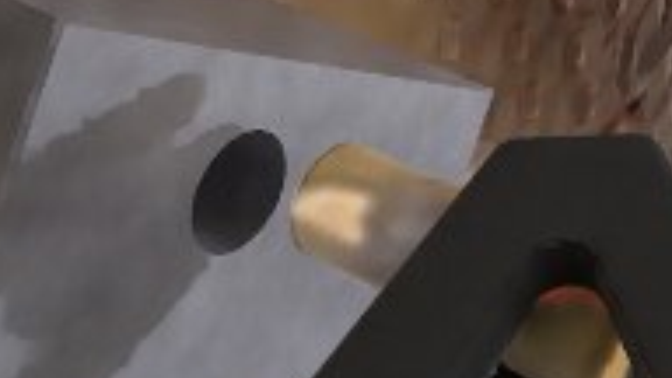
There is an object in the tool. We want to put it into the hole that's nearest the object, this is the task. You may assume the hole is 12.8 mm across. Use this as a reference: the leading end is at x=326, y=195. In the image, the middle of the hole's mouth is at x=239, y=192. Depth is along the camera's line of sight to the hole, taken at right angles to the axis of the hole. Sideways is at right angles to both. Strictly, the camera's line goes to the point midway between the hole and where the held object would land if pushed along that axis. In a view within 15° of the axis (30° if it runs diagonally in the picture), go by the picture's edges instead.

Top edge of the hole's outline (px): x=270, y=132
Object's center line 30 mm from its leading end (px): x=592, y=327
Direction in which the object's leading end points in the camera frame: [-0.81, -0.30, 0.51]
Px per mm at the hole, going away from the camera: 6.2
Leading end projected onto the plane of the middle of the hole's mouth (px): x=246, y=156
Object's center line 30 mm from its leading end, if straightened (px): x=592, y=323
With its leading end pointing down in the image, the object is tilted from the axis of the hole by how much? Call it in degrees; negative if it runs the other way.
-1
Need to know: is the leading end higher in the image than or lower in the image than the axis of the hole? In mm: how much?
Higher, 3.3 mm
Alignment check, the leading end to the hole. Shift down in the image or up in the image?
Down
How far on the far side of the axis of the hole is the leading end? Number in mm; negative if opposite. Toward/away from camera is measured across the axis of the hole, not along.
-1.7
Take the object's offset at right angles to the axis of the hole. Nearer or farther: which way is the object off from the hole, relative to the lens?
Nearer
